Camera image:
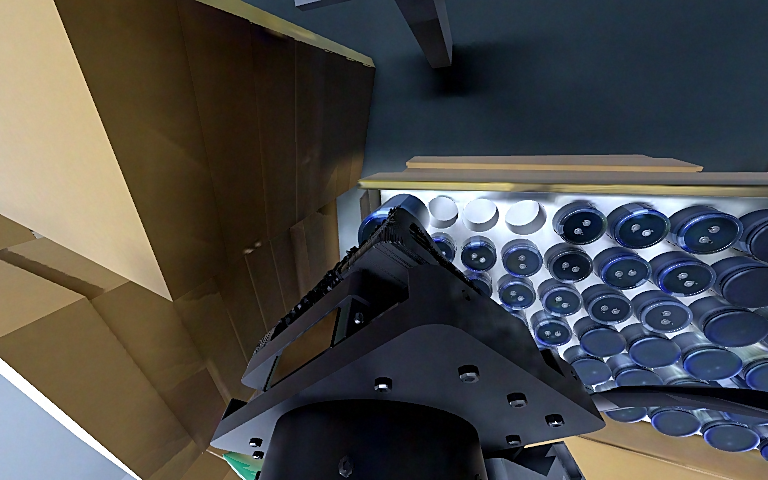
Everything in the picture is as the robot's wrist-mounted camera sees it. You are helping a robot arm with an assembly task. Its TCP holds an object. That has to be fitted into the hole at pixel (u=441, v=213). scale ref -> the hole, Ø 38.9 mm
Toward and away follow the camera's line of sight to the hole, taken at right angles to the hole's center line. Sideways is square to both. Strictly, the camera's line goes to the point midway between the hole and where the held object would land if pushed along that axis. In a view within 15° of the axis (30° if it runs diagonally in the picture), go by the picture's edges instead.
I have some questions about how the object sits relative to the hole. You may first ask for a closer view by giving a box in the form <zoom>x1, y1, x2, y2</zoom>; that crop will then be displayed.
<zoom>360, 130, 510, 280</zoom>
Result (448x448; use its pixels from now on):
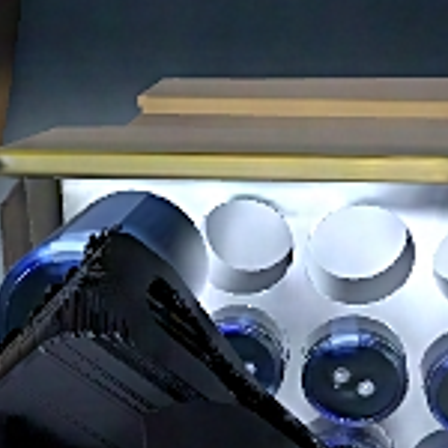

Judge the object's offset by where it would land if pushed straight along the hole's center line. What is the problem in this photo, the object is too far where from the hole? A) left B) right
A

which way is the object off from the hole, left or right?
left

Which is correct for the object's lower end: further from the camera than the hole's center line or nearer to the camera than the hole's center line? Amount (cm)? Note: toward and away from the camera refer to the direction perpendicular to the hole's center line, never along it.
nearer, 1.63 cm

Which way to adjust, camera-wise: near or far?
Far.
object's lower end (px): (135, 262)
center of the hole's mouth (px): (242, 248)
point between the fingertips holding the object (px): (74, 311)
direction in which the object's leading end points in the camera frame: [0.30, -0.37, 0.88]

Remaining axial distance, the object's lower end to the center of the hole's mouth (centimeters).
Hard to tell from this far: probably 10.30 to 13.30 cm. A closer look would settle it.
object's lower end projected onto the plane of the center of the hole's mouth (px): (200, 180)
